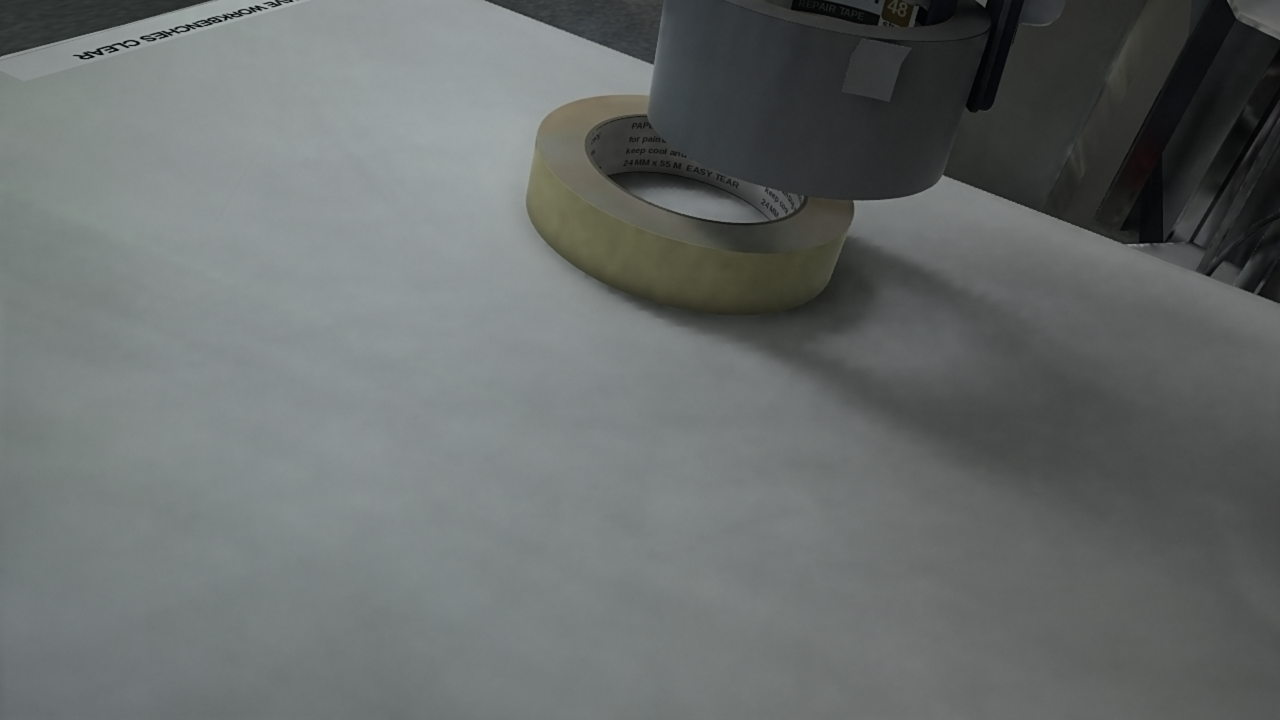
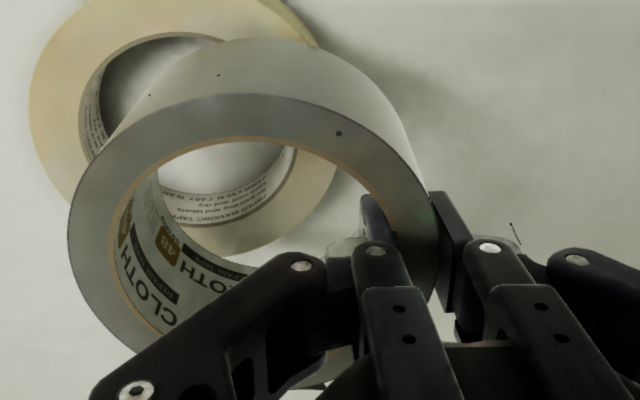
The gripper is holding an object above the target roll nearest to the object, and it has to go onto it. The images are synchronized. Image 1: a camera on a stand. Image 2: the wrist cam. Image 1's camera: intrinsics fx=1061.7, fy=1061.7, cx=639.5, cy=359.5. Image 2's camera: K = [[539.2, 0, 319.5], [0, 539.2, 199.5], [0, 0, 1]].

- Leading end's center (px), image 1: [795, 132]
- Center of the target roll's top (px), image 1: [697, 165]
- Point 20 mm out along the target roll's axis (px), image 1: [711, 113]
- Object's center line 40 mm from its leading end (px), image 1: [823, 14]
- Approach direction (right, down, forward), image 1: [-0.21, 0.79, 0.57]
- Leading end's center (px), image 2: [268, 182]
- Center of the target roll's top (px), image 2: [191, 140]
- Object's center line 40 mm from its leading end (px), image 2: [259, 249]
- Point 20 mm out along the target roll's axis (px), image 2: [185, 165]
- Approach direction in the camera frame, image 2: [-0.09, -0.54, 0.84]
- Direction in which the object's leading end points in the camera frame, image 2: [-0.02, -0.52, 0.86]
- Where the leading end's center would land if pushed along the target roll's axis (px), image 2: [267, 151]
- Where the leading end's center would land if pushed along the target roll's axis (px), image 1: [775, 192]
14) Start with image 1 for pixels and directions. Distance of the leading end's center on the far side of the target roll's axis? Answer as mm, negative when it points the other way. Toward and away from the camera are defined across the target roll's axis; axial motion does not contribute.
-3.8
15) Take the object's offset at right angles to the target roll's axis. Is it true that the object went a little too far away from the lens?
No
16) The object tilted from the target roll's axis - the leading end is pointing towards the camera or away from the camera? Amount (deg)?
Towards, 1°
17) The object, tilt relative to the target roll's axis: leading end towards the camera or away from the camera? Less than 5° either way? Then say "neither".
neither
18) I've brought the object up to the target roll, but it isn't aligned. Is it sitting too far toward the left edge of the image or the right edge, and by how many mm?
The right edge, 29.1 mm
